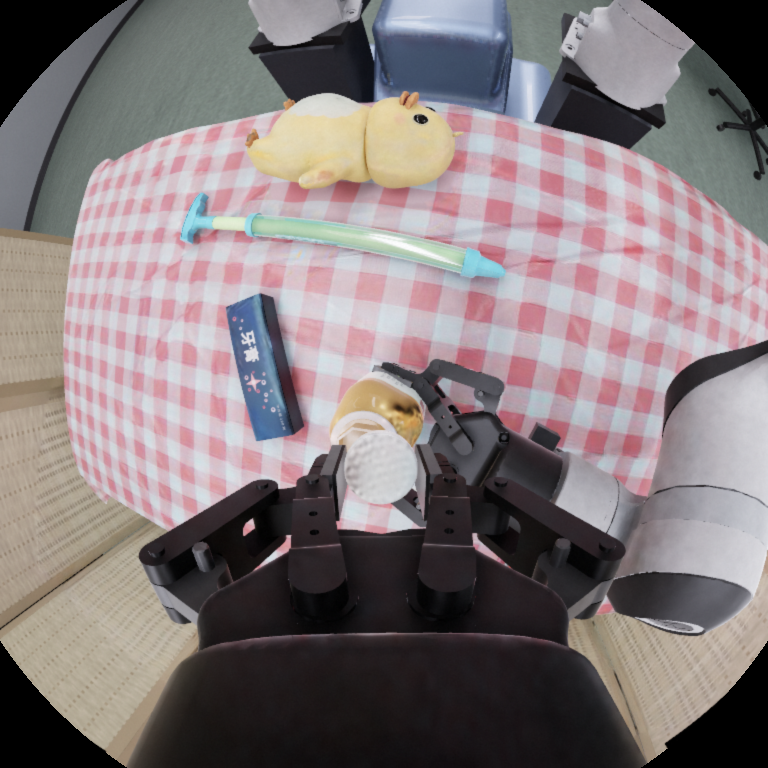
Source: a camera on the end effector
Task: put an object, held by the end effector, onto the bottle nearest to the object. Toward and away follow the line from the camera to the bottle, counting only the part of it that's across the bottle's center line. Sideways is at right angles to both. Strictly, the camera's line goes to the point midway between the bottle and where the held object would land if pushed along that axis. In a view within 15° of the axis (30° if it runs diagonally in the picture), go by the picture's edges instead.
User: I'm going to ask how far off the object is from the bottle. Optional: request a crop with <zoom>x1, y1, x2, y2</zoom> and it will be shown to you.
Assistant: <zoom>310, 390, 460, 540</zoom>
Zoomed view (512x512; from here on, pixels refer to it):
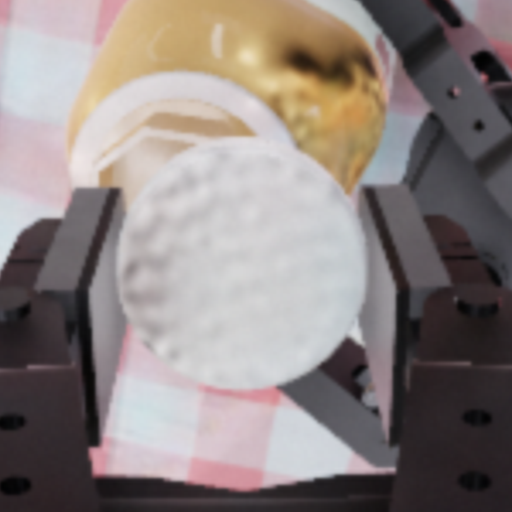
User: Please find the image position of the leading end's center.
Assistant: (241, 254)
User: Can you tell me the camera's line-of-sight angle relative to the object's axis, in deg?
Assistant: 10.2°
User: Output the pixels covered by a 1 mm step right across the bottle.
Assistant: 6.1
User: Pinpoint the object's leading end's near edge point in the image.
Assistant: (293, 147)
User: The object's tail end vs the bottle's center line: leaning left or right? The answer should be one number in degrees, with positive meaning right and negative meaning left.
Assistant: 2.3
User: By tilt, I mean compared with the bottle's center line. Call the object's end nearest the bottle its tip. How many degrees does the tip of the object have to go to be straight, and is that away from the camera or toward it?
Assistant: 15.6°, toward the camera
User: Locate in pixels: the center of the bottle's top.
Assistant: (171, 213)
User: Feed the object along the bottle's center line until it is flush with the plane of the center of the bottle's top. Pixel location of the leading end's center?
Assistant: (255, 219)
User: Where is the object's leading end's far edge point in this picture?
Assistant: (191, 357)
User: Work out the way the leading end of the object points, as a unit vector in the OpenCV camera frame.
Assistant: [-0.01, 0.07, 1.00]
